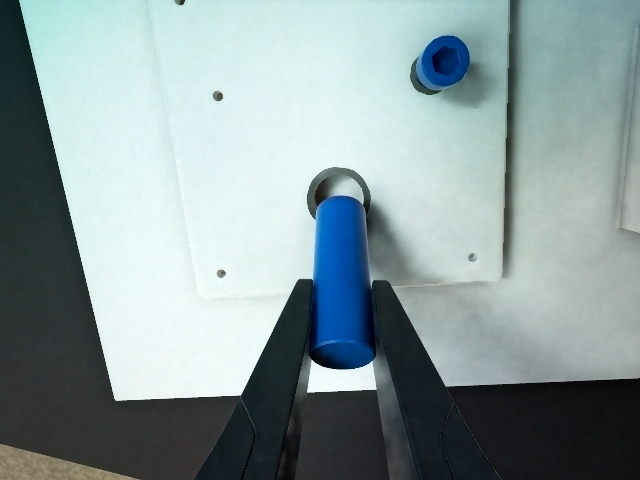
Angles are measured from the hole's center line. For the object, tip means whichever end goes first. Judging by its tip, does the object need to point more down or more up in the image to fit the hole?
down
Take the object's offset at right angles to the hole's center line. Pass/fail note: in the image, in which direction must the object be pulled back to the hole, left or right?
Left
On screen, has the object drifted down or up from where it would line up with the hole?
Down
